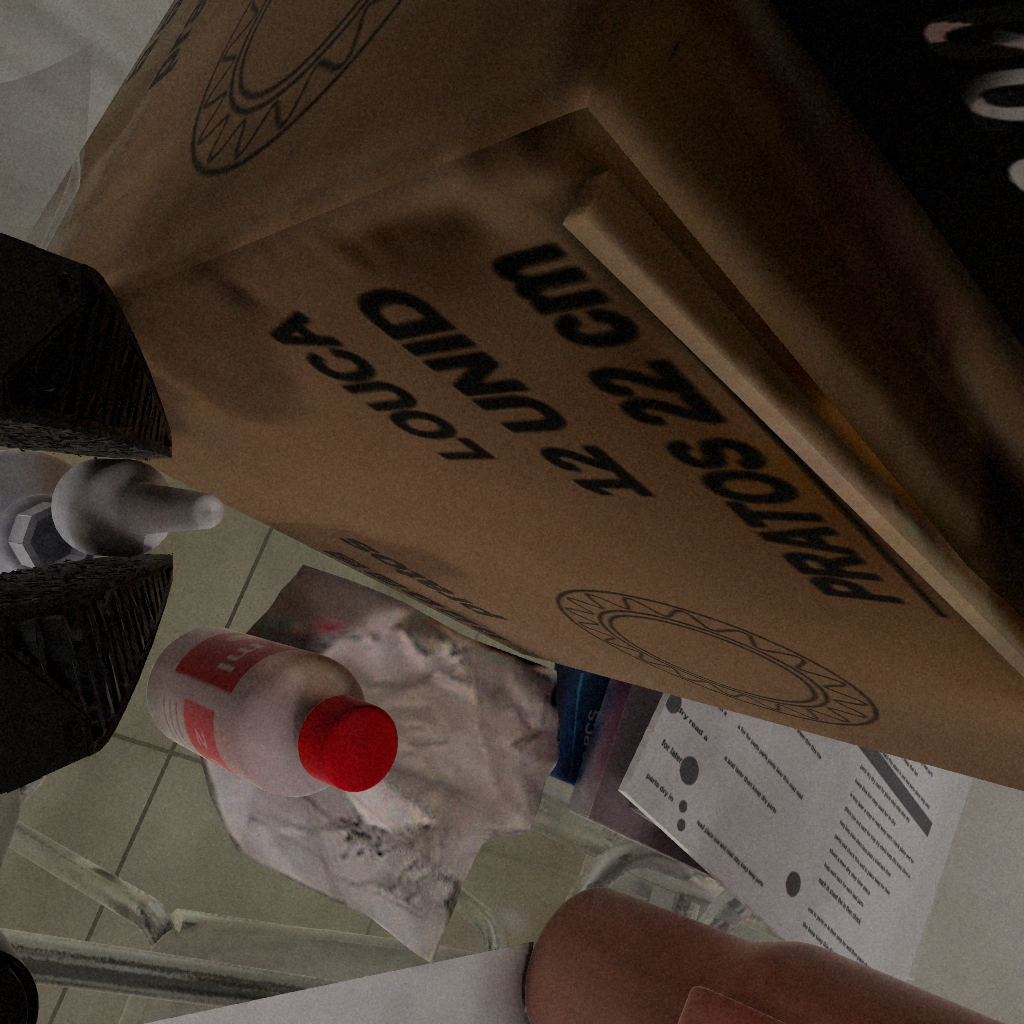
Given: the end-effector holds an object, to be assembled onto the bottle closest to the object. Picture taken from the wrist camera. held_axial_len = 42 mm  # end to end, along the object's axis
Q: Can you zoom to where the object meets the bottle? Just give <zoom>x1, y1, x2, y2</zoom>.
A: <zoom>0, 400, 250, 650</zoom>
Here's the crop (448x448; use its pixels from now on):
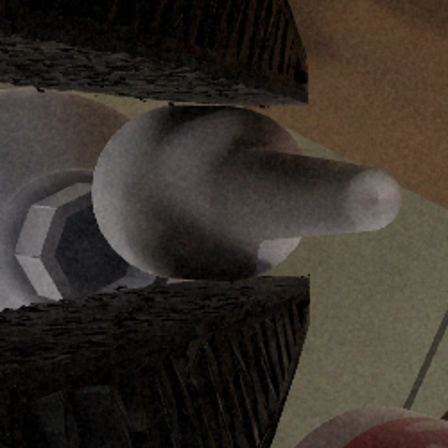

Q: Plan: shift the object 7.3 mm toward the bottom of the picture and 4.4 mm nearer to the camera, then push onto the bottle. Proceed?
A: No. Tilt the object's back end 7° nearer to the camera, pivoting on its leading end. Then make that move, and guide it straight on.
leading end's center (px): (176,191)
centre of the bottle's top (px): (111,250)
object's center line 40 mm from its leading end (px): (365,198)
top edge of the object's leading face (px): (187,106)
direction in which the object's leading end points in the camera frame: [-0.75, -0.02, 0.66]
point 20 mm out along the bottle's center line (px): (167,259)
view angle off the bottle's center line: 16°
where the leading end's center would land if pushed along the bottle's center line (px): (160,190)
